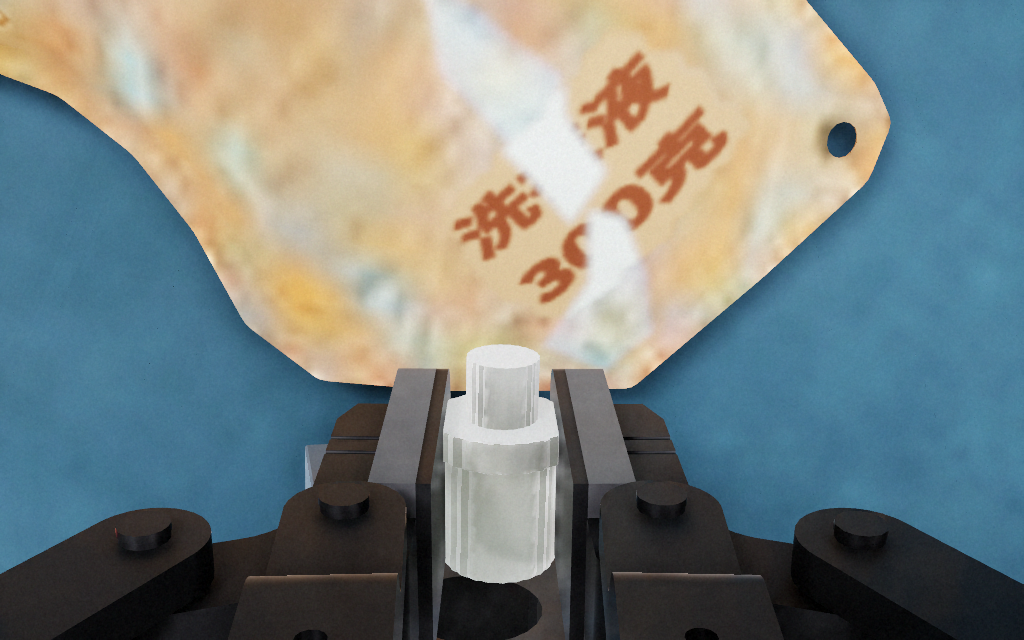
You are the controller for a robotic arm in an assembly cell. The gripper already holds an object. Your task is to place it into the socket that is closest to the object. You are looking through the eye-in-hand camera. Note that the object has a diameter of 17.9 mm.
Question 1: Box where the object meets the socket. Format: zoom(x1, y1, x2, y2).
zoom(310, 220, 730, 640)
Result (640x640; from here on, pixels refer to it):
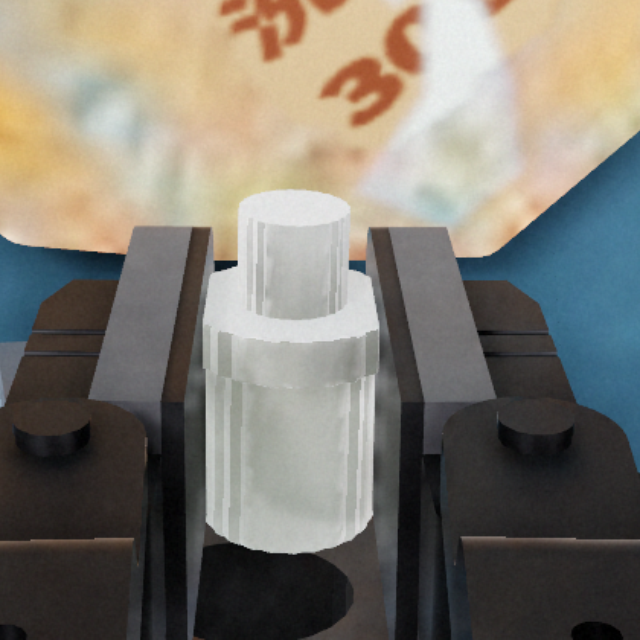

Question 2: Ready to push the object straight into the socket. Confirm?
Not yet. Tilt the object's tail end 2° away from the camera, pivoting on its leading end. Move the object 3 mm left and 5 mm away from the camera. Then guide it straight in.

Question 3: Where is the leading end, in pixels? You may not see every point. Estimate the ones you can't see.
(286, 514)

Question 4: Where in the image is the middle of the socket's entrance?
(249, 590)

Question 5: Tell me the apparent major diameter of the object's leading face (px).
172

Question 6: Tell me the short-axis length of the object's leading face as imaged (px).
84

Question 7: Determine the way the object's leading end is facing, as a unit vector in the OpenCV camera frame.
[-0.03, 0.95, 0.30]

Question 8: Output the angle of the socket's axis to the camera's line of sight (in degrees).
62

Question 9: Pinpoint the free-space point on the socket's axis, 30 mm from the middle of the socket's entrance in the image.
(258, 274)

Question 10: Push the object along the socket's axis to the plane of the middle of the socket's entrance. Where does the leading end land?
(283, 620)
